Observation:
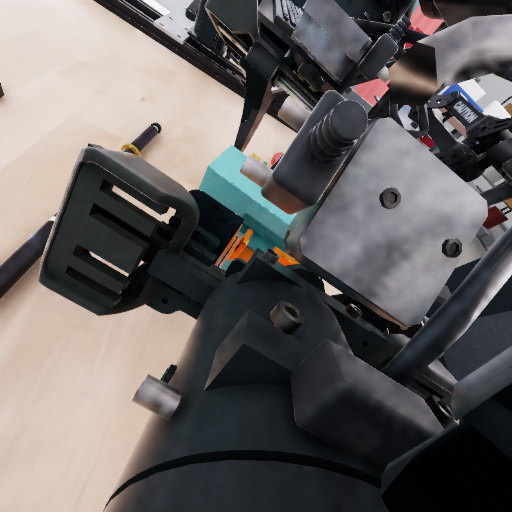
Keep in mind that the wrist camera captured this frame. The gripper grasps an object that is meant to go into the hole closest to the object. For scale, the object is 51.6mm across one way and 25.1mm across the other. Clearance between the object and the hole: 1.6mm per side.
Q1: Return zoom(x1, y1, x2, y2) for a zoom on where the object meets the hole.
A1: zoom(180, 190, 340, 350)
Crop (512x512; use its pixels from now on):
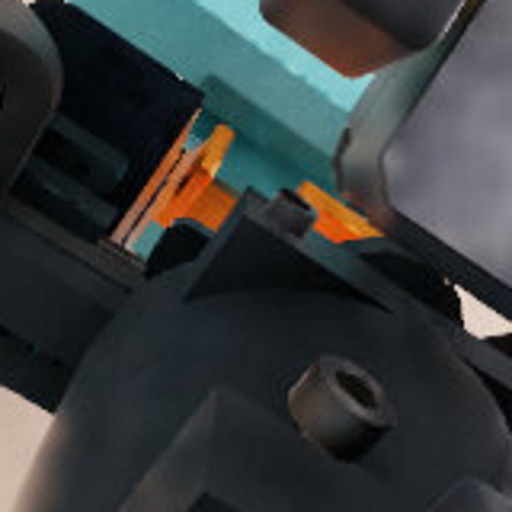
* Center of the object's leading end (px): (281, 204)
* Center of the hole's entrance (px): (272, 168)
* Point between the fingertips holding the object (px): (276, 216)
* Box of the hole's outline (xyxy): [162, 74, 385, 238]
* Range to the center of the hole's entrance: 18.7 cm
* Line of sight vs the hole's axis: 44°
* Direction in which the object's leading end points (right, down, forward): [0.32, -0.67, 0.67]
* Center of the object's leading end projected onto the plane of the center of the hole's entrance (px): (285, 196)
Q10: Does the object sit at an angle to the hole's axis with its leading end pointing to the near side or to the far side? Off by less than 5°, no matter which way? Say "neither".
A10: neither
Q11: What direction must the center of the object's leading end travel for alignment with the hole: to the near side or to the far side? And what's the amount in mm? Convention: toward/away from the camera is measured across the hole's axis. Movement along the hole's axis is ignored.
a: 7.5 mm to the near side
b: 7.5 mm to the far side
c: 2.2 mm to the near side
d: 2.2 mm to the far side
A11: a
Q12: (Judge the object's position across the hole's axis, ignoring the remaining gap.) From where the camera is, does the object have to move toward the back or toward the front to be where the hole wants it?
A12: front
